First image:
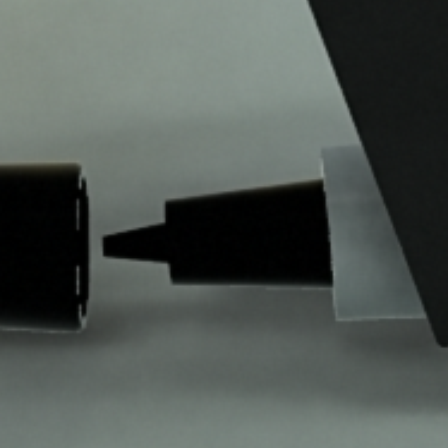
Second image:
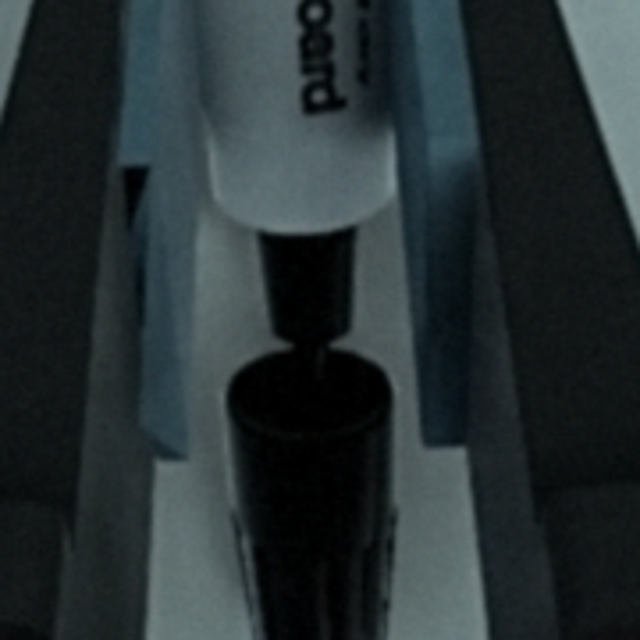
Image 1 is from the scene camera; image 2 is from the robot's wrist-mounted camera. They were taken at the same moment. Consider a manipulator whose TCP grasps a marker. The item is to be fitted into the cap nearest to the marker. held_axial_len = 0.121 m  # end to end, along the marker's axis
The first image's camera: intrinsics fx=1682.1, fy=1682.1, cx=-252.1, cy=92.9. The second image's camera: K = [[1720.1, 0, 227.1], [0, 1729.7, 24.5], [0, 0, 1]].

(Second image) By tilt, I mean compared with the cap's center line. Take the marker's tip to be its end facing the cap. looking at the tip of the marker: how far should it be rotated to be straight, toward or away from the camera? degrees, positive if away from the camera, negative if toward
-5°
